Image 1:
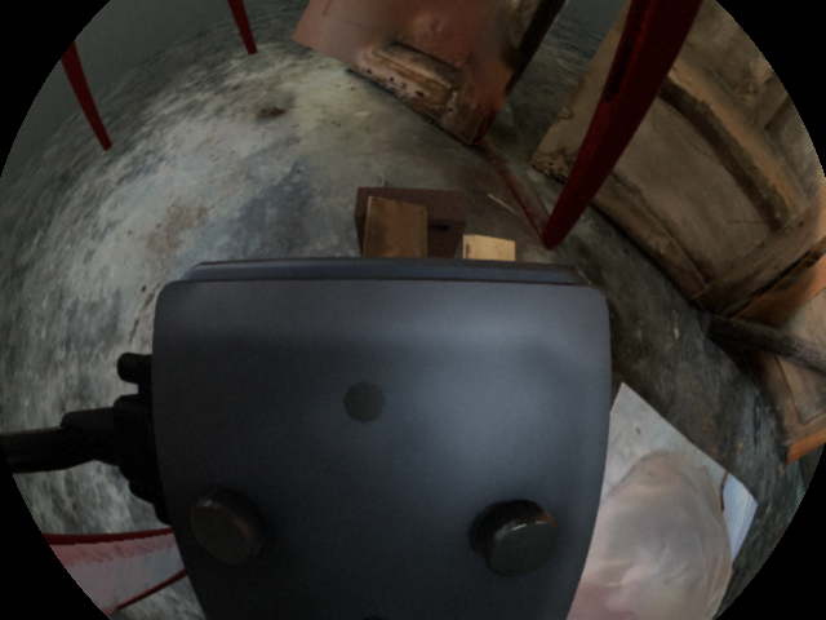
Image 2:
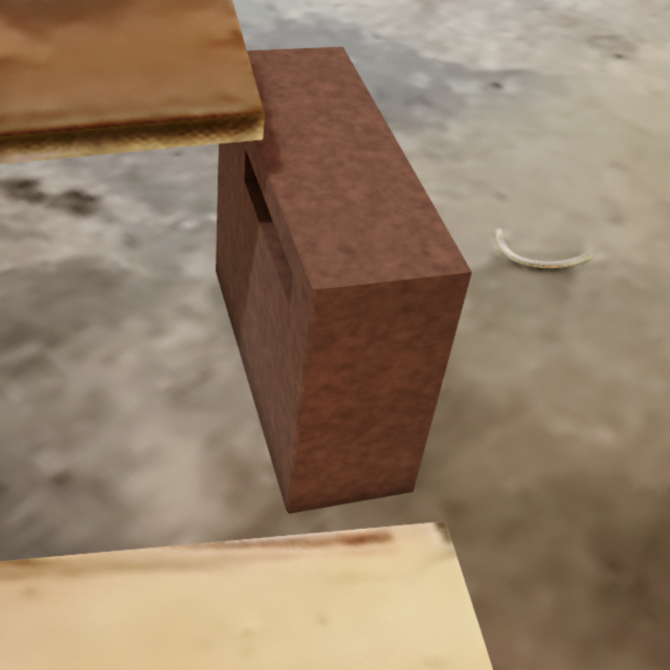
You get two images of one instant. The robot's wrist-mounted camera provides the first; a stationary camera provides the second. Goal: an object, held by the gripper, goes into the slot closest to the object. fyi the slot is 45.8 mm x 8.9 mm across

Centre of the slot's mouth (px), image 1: (421, 227)
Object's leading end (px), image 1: (398, 203)
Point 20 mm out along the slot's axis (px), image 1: (421, 247)
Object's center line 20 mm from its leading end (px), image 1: (397, 225)
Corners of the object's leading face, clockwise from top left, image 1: (369, 195), (428, 205), (425, 211), (367, 202)
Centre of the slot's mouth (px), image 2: (266, 223)
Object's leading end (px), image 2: (245, 52)
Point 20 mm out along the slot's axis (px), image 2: (176, 231)
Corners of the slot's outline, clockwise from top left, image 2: (245, 149), (293, 275), (290, 307), (244, 180)
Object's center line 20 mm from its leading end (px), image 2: (152, 60)
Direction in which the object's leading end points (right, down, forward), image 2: [0.96, -0.15, 0.24]
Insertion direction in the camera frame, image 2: [0.96, -0.12, 0.27]
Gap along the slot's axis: 2 mm
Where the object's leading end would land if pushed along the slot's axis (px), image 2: (253, 52)
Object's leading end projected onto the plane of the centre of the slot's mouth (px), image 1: (398, 201)
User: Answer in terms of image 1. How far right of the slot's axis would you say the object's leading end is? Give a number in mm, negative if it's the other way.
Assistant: -19
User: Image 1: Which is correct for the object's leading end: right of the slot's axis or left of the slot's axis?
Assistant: Left
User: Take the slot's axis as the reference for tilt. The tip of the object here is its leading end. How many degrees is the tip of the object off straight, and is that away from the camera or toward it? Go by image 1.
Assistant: 2°, toward the camera
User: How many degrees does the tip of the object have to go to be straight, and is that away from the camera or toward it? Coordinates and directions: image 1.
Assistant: 2°, away from the camera
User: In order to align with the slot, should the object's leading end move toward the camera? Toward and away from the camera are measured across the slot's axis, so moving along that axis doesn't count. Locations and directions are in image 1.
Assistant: No
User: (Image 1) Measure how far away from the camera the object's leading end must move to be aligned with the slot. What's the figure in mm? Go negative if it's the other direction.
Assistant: 32
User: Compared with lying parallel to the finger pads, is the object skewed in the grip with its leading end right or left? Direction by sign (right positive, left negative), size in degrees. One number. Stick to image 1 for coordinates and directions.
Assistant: 1
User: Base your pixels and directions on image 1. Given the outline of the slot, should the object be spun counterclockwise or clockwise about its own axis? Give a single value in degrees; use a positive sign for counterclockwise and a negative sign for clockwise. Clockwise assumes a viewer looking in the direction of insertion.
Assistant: 12
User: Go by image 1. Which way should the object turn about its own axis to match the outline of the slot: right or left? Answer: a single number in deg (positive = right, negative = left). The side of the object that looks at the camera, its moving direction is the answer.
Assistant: -12
